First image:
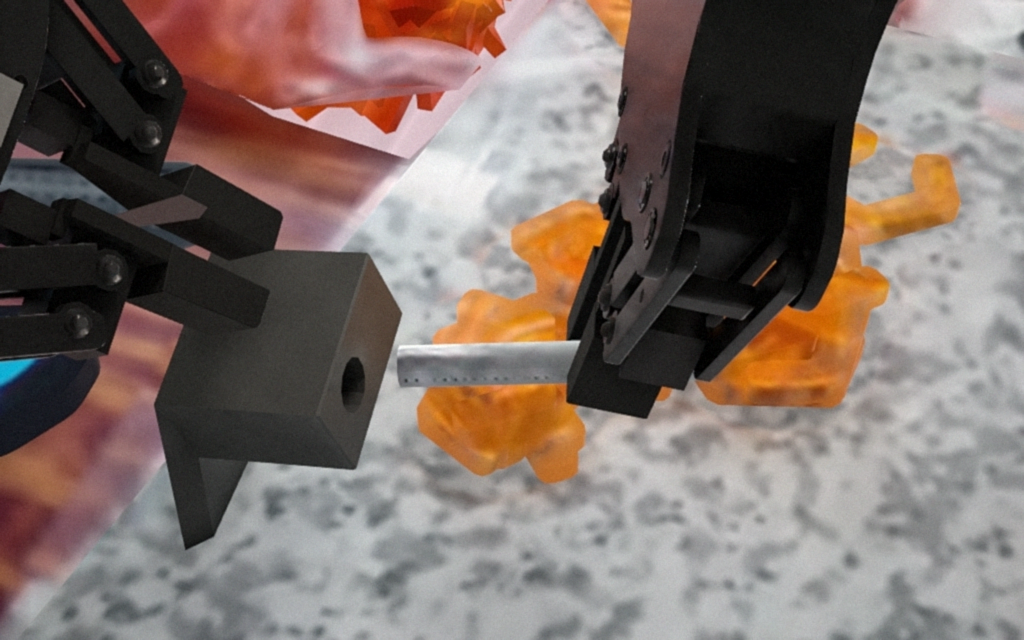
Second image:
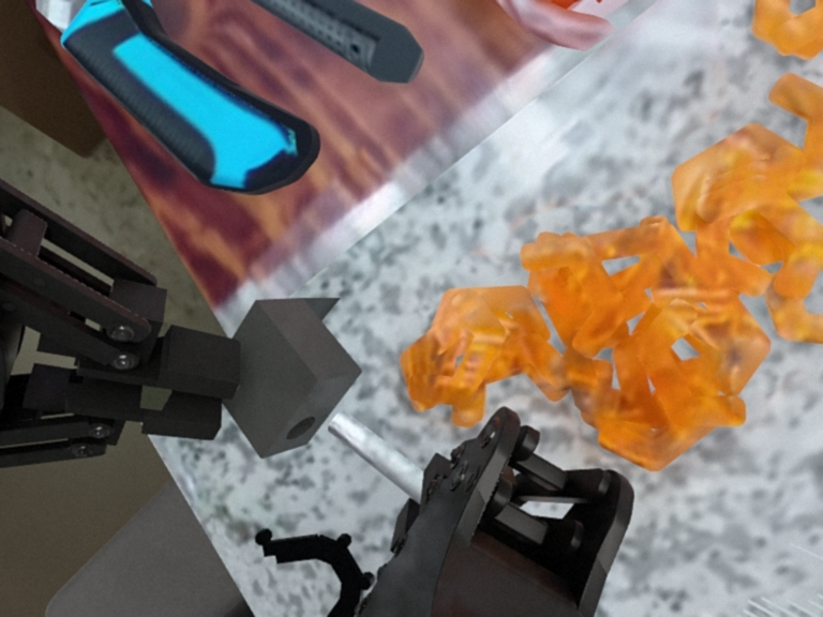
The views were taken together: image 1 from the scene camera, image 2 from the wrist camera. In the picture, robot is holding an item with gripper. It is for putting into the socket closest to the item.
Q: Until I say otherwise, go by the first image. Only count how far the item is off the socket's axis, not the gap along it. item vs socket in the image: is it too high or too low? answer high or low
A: high

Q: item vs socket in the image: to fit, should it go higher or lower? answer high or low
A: low

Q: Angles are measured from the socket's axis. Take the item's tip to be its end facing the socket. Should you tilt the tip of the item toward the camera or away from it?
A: away

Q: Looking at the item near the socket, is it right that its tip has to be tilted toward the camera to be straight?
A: No

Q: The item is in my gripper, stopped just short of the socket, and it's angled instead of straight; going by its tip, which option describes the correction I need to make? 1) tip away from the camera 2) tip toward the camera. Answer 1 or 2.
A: 1

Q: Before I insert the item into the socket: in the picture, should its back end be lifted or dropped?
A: Dropped

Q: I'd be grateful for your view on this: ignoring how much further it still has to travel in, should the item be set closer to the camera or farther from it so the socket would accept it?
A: closer

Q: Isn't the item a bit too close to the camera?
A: No
